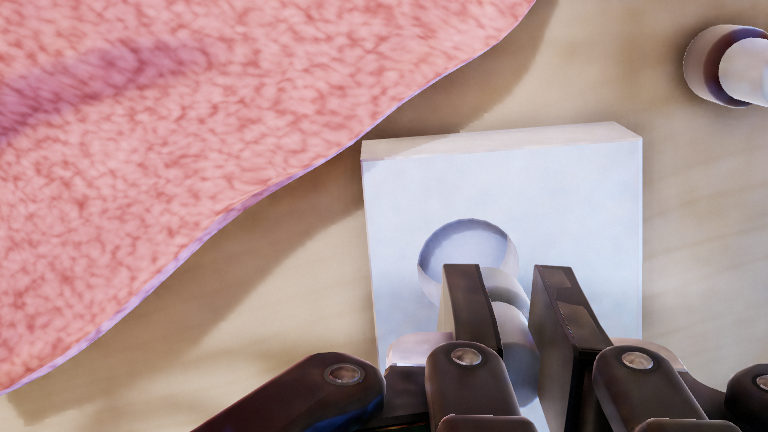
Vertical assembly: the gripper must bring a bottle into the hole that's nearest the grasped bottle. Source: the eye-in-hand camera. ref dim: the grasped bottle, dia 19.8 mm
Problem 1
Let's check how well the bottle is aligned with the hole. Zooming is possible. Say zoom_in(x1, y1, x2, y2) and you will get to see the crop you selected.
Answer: zoom_in(330, 160, 600, 430)
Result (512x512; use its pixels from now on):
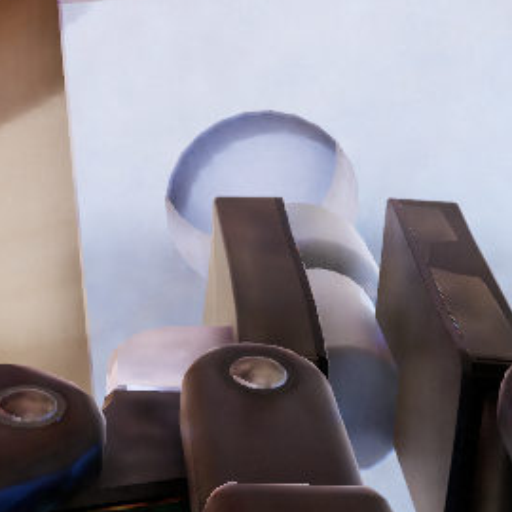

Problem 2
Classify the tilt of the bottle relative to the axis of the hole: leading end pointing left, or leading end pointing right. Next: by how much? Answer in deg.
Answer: 0°

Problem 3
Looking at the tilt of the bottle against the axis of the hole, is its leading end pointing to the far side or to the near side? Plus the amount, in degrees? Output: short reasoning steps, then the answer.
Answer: If it were straight, the bottle would be seen about 22° from end-on
It's seen about 21° from end-on
Its tail end leans 22 - 21 = 1° to the near side, so its leading end points to the far side
Final answer: far side, 1°

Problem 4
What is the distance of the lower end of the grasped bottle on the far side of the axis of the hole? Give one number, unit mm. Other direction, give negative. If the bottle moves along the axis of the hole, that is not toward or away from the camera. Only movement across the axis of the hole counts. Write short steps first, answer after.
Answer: Leading end at (291, 274), hole at (262, 203)
Gap along the axis ≈ 10.2 mm
Pushed straight in, it lands at (282, 246)
Its miss has a component of 47.0 px to the far side
Scale that way ≈ 7.13 px/mm
Offset = 47.0 / 7.13 = 6.6 mm
Final answer: 6.6
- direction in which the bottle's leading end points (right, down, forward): [-0.01, -0.23, 0.97]
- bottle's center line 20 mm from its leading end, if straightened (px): (312, 337)
